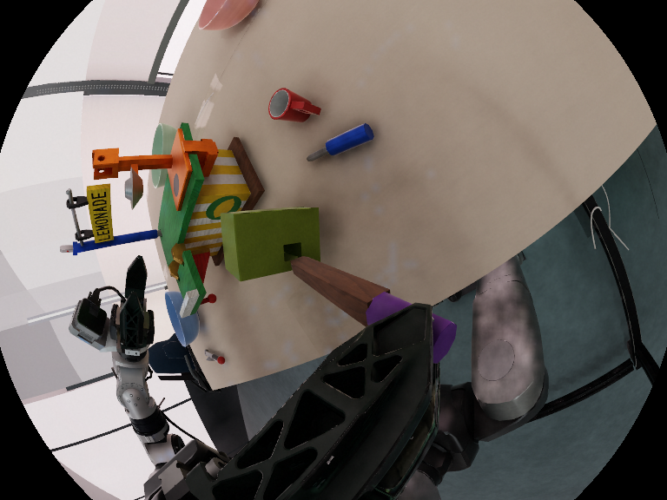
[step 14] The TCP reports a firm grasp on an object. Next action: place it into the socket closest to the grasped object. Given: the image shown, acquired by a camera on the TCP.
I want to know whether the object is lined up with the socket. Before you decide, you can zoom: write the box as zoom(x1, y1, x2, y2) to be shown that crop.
zoom(260, 200, 360, 300)
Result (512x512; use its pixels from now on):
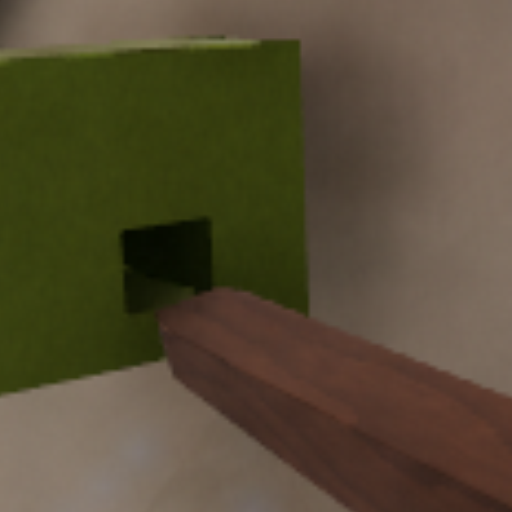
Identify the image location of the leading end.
(191, 323)
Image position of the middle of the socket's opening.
(168, 265)
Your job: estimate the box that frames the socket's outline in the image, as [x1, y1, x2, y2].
[120, 216, 214, 315]
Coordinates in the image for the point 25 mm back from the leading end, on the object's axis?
(291, 381)
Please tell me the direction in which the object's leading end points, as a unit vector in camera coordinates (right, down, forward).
[-0.55, -0.20, 0.81]
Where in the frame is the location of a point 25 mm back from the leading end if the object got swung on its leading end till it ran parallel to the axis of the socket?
(311, 368)
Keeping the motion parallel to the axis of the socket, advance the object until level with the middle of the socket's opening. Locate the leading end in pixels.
(152, 308)
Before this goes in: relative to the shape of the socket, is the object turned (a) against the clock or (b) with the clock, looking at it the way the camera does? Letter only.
a
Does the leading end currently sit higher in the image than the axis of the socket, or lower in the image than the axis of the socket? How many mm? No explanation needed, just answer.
6 mm lower
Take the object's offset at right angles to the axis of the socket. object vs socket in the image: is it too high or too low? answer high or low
low
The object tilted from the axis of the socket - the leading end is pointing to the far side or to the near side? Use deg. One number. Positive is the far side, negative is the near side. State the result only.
4
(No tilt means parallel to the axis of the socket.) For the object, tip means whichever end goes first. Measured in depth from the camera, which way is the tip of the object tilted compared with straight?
Away from the camera
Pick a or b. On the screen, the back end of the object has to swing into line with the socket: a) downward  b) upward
b
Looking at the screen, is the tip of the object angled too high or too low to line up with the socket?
Too high
